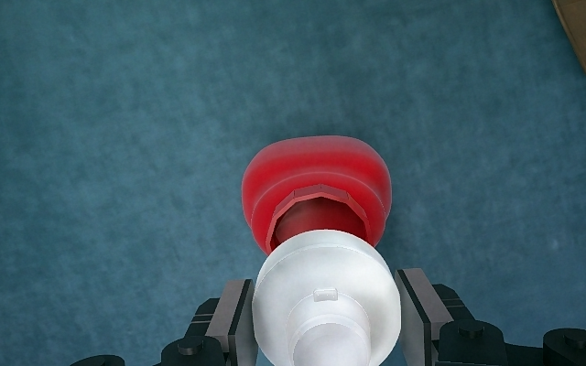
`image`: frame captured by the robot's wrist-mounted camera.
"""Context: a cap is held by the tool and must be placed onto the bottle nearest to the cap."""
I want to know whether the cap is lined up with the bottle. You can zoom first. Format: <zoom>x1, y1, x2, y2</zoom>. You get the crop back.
<zoom>260, 96, 530, 366</zoom>
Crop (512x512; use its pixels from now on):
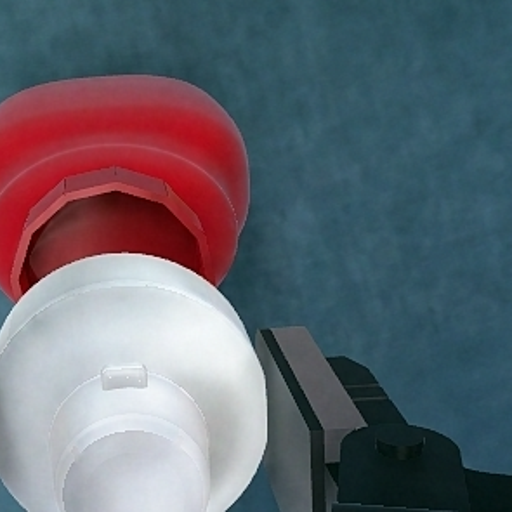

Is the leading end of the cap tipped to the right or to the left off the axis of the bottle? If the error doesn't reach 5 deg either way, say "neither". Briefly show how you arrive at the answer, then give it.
Leading end at [122, 378]
30 mm back along its center line: [131, 473]
If it were straight, that would be at [129, 472]
The difference has a component of 1.9 px to the right
At about 7.77 px/mm, that's 1.9 / 7.77 = 0.2 mm
Its rear end leans asin(0.2 / 30) = 0° that way
Answer: neither

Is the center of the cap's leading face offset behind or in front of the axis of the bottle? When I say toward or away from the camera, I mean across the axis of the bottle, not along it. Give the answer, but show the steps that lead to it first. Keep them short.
Leading end at [122, 378], bottle at [113, 282]
Gap along the axis ≈ 18.9 mm
Pushed straight on, it lands at [119, 334]
Its miss has a component of 52.2 px away from the viewer
Scale that way ≈ 5.45 px/mm
Offset = 52.2 / 5.45 = 9.6 mm
Answer: behind
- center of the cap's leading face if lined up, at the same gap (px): [115, 320]
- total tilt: 1 deg
